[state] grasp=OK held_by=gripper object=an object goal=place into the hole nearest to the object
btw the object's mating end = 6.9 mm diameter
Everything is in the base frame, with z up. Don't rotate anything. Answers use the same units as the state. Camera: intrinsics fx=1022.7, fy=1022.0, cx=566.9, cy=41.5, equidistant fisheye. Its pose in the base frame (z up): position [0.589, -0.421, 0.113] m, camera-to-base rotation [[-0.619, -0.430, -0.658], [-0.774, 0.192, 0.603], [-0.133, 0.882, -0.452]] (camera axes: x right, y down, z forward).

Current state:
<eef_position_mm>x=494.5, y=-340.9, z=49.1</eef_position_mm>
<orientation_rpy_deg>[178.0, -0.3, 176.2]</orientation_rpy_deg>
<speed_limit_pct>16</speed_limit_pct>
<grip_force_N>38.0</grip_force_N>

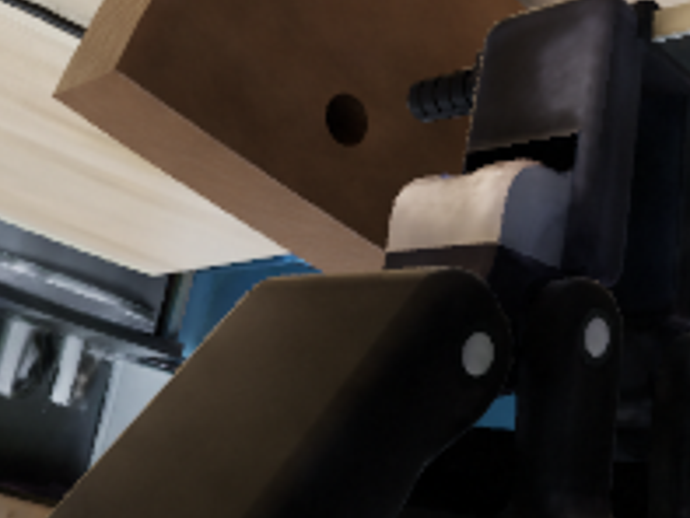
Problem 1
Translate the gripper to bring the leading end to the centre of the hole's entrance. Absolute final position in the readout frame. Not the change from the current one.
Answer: x=491.9, y=-319.4, z=47.6

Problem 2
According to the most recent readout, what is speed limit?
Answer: 16%
